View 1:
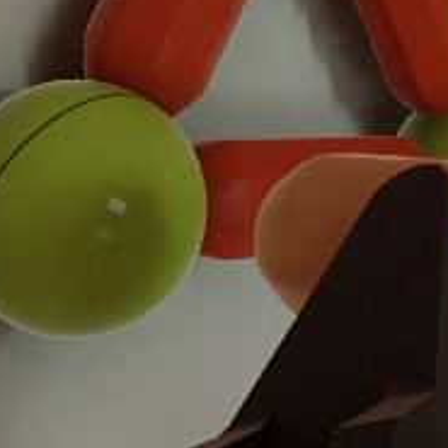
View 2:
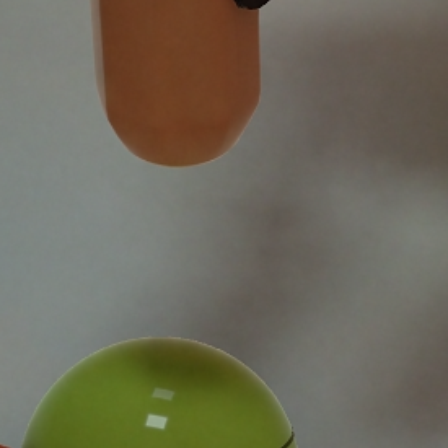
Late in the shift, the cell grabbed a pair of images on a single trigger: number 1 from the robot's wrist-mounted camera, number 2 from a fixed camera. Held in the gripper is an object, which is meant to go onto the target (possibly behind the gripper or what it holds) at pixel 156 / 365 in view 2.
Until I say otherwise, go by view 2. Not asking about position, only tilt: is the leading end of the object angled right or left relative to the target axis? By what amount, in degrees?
right, 1°
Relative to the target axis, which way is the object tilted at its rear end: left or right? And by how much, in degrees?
left, 1°
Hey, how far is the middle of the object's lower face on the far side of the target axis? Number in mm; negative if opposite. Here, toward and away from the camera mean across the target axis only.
+0.2
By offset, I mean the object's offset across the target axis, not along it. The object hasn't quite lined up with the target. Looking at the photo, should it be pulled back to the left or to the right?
It should be pulled back to the left.
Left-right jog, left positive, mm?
4.1 mm
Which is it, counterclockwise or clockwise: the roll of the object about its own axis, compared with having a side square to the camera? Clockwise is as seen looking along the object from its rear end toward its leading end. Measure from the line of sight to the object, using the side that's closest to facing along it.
counterclockwise
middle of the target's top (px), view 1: [151, 215]
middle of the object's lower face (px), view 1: [148, 214]
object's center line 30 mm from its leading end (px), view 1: [320, 238]
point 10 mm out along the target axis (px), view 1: [200, 220]
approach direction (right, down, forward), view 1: [-0.70, 0.00, 0.72]
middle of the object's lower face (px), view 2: [190, 329]
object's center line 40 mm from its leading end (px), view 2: [176, 36]
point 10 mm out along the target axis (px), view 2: [154, 297]
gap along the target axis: 5.1 mm
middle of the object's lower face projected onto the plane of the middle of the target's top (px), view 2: [190, 363]
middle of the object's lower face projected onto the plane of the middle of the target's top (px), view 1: [124, 212]
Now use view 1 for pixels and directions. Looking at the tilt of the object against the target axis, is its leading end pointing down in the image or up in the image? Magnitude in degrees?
up, 1°
